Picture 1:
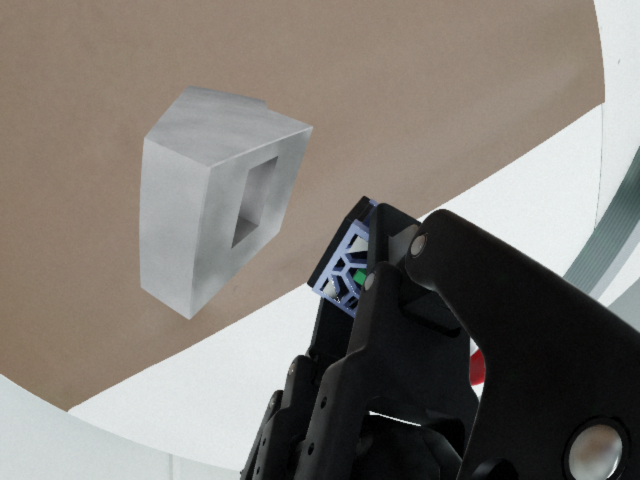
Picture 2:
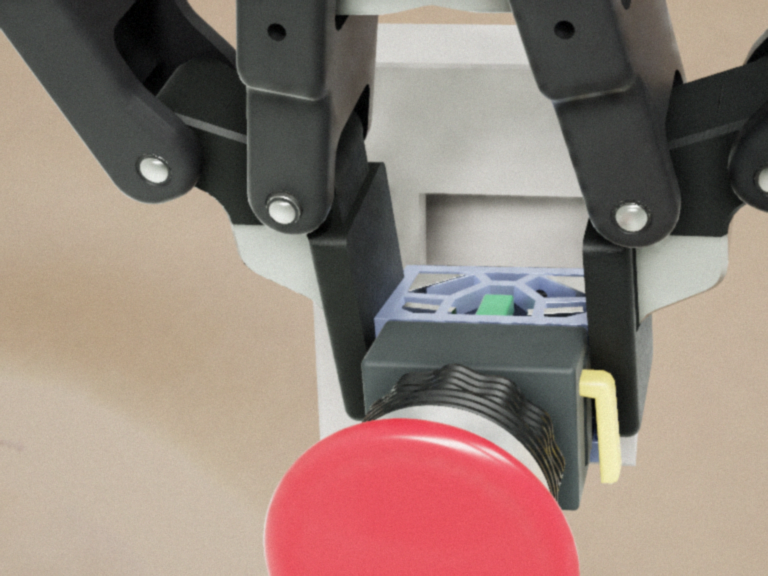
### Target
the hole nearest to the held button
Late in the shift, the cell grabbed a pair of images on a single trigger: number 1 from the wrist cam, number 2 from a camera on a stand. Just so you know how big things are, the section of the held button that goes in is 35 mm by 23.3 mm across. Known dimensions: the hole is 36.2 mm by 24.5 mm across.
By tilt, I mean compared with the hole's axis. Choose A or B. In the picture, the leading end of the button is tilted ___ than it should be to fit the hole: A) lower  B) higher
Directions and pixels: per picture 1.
B

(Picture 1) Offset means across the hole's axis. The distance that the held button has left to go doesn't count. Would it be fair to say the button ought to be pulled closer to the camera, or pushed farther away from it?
pushed

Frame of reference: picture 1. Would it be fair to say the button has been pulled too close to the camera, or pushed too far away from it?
pulled

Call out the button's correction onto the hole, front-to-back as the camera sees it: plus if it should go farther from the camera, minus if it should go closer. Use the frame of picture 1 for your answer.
+4.0 mm
